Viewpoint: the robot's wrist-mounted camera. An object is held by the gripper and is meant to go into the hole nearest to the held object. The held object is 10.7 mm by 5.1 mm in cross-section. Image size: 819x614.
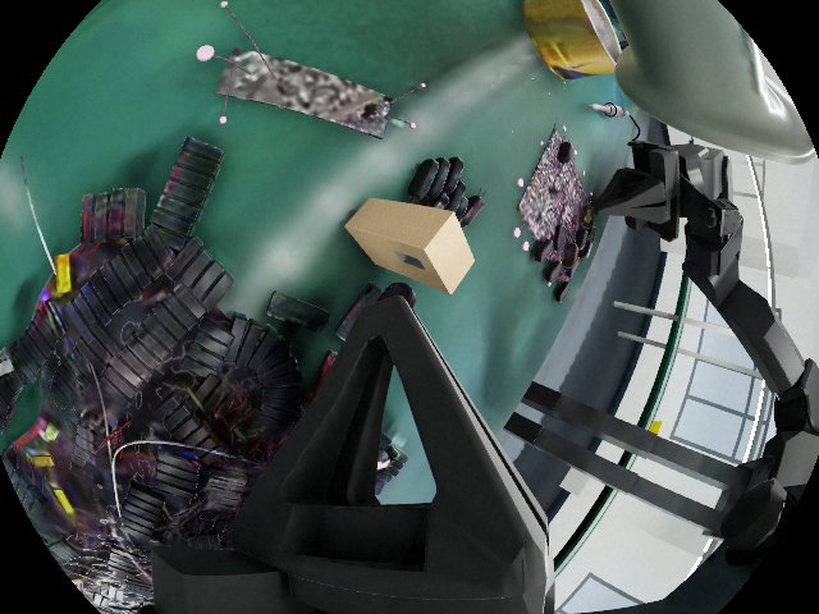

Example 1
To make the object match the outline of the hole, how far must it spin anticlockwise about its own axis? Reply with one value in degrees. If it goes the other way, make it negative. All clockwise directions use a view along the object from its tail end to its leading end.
7.6

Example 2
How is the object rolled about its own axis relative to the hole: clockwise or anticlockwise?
Clockwise

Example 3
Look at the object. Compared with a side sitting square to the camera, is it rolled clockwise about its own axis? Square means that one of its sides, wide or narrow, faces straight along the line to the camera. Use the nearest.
No

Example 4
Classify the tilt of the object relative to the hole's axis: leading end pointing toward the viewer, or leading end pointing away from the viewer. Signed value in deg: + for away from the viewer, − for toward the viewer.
0.0

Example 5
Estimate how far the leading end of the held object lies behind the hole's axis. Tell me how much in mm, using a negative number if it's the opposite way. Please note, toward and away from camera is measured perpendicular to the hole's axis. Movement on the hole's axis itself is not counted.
-2.7

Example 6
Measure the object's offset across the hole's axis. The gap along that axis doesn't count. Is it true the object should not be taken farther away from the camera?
No

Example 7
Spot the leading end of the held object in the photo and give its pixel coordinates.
(407, 286)

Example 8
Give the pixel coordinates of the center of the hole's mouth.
(409, 260)

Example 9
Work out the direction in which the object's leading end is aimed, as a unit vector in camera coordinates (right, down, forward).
[0.58, -0.79, 0.21]

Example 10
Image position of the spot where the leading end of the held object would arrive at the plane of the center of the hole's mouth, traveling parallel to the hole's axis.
(422, 266)

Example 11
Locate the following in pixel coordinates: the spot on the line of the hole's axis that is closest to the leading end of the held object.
(395, 279)
